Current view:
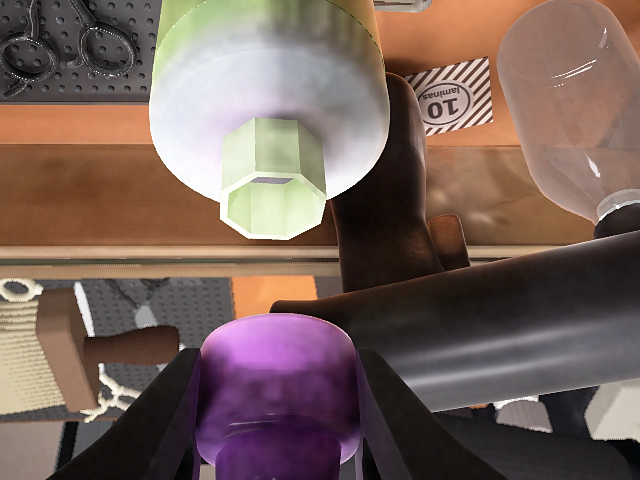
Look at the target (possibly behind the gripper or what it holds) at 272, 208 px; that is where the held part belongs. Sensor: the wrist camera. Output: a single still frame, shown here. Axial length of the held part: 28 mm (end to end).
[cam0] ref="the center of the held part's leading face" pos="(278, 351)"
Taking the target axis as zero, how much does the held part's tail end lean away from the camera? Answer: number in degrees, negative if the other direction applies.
-1
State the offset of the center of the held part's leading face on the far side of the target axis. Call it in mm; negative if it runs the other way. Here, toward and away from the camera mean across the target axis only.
2.8
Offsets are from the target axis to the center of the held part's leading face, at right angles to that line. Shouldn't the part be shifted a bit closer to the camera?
Yes
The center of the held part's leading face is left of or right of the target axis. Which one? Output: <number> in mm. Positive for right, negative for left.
0.5
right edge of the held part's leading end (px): (355, 350)
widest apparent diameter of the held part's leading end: 156 px
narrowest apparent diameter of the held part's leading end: 77 px
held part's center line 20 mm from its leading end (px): (278, 462)
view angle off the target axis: 50°
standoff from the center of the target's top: 31.0 mm
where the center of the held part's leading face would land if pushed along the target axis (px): (275, 216)
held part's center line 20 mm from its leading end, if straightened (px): (280, 463)
